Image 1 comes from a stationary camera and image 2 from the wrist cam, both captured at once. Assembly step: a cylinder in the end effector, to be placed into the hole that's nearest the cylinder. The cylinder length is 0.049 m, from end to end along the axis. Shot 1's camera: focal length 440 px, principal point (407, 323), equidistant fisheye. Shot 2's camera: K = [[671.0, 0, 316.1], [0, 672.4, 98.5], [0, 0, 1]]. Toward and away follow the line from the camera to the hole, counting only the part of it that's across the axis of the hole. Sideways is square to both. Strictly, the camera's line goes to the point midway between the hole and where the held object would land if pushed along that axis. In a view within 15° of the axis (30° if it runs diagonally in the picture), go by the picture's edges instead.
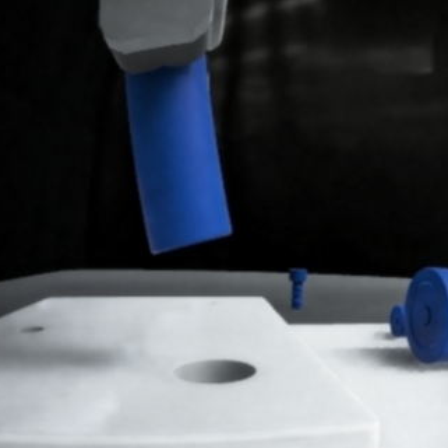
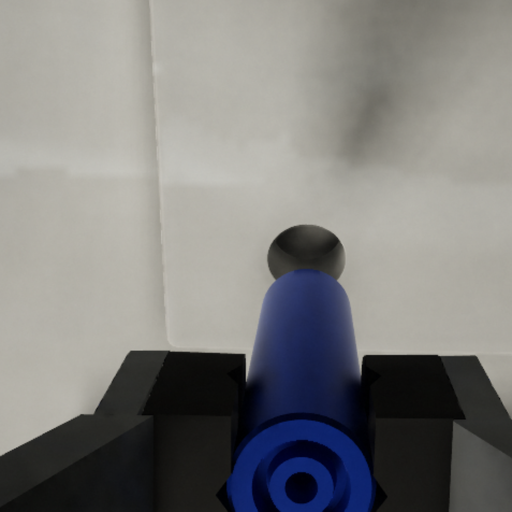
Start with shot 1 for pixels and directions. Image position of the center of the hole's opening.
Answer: (214, 370)
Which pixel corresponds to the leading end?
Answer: (192, 244)
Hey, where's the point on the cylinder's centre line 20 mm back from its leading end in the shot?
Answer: (173, 141)
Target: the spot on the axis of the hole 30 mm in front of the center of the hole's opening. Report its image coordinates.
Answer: (216, 215)
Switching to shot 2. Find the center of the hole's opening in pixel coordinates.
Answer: (306, 259)
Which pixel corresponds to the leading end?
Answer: (306, 311)
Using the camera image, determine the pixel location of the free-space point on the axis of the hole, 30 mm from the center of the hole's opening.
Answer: (305, 353)
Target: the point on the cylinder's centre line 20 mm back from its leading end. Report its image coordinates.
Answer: (304, 362)
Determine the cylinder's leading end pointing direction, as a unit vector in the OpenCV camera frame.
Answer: [-0.01, -0.07, 1.00]
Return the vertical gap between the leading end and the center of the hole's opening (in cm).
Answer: 2.44
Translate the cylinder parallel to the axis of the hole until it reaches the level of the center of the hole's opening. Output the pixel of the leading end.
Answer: (307, 241)
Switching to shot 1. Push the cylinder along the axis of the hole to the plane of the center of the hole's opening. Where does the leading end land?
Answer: (192, 370)
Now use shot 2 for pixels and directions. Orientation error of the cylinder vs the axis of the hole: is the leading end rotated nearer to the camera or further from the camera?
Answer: Further
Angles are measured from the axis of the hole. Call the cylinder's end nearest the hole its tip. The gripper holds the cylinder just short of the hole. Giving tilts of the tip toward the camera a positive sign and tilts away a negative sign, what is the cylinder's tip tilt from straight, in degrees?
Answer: -15°
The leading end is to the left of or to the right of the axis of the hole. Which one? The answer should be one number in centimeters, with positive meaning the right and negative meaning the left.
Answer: 0.00
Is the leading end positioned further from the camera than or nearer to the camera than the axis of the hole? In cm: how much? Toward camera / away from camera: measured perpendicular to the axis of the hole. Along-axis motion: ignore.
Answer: 0.45 cm nearer
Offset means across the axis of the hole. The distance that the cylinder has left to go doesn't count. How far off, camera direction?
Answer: 4.5 mm too close to the camera.
